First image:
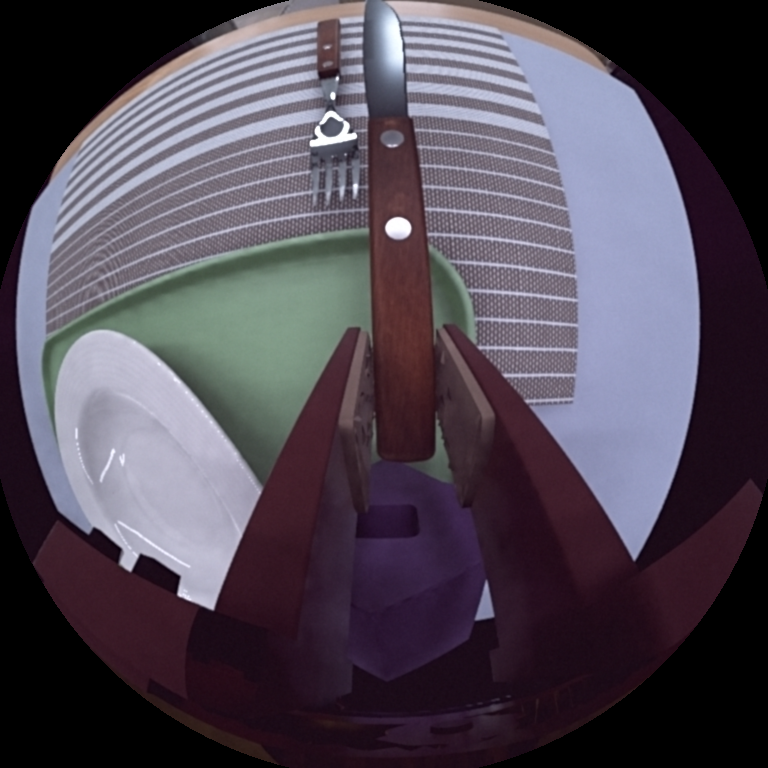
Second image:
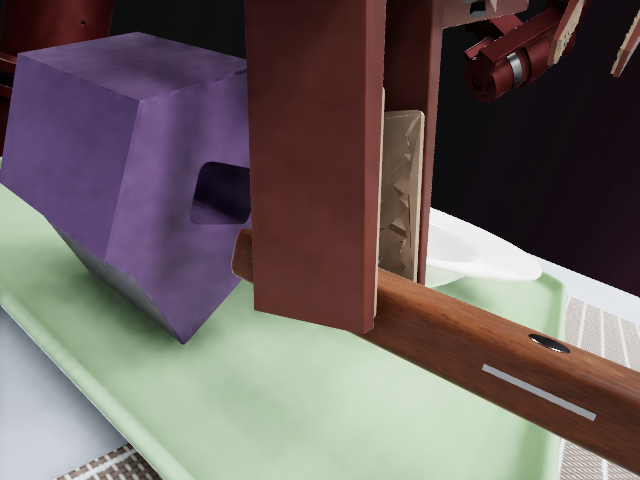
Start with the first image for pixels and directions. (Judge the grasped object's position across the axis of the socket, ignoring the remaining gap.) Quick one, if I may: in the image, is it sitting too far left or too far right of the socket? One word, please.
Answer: right
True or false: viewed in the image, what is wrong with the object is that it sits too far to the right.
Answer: True
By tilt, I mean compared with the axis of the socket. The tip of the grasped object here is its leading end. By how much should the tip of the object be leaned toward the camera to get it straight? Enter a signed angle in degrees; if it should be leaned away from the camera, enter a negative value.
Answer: 4.5°
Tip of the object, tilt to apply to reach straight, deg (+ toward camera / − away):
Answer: 4.5°
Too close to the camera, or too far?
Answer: Too far.
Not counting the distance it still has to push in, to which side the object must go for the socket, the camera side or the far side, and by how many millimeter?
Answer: To the camera side, 6.0 mm.
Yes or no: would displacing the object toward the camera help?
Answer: Yes
